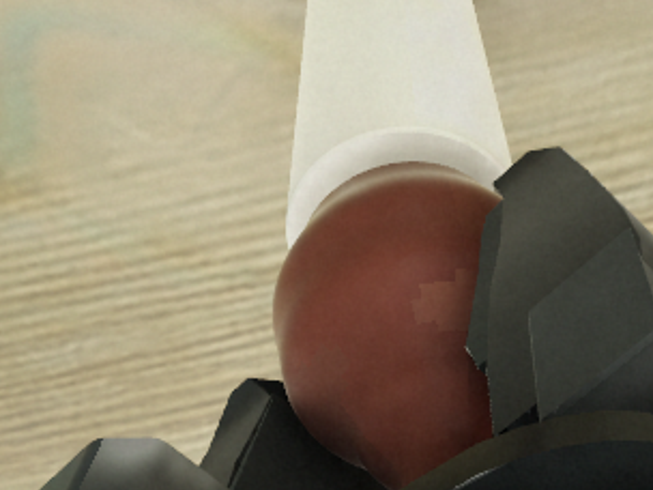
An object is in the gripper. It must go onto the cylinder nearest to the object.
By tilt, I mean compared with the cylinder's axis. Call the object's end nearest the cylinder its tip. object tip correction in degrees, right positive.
5
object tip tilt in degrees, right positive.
-5
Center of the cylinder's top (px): [406, 234]
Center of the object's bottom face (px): [404, 249]
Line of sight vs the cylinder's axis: 36 degrees
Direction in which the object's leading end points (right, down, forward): [-0.17, -0.49, 0.85]
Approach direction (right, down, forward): [-0.08, -0.49, 0.87]
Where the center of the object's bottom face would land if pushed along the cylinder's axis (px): [403, 237]
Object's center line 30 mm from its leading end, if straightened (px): [417, 434]
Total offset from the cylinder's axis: 0.06 cm
